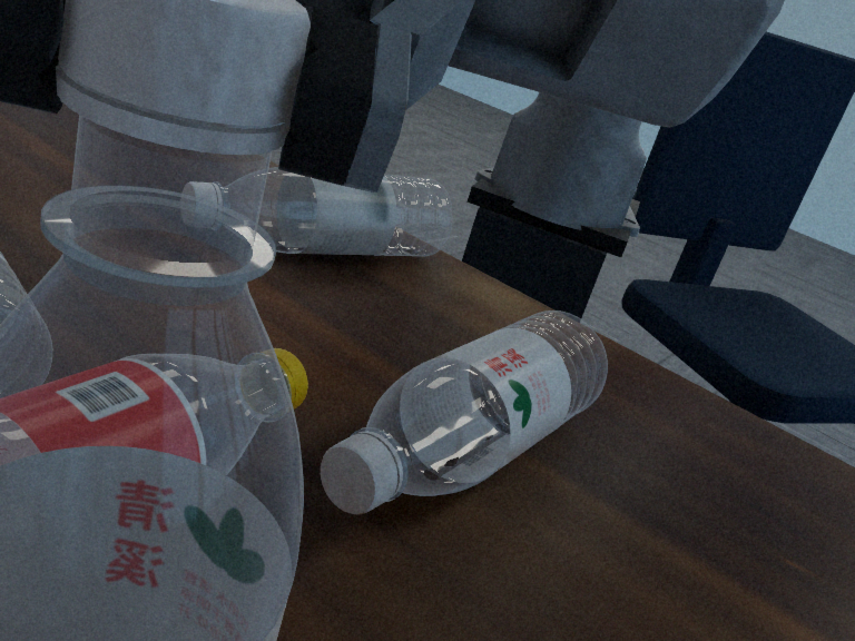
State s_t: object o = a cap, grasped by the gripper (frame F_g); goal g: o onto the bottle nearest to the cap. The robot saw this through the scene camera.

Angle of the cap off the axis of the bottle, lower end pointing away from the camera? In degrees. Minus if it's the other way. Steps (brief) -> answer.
If it were straight, the cap would be seen about 75° from end-on
It's seen about 75° from end-on
Its back end leans 75 - 75 = 0°
Answer: 0
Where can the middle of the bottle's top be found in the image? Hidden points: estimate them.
(165, 224)
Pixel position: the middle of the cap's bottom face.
(176, 113)
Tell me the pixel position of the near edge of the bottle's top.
(158, 270)
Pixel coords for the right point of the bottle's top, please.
(276, 243)
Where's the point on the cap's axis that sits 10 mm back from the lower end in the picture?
(188, 41)
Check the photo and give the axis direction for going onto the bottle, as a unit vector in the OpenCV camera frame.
[-0.27, 0.87, 0.41]
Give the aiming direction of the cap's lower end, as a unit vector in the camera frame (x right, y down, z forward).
[-0.28, 0.87, 0.42]
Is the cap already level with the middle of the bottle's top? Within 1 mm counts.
no
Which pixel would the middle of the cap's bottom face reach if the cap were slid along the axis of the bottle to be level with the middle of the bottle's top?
(160, 222)
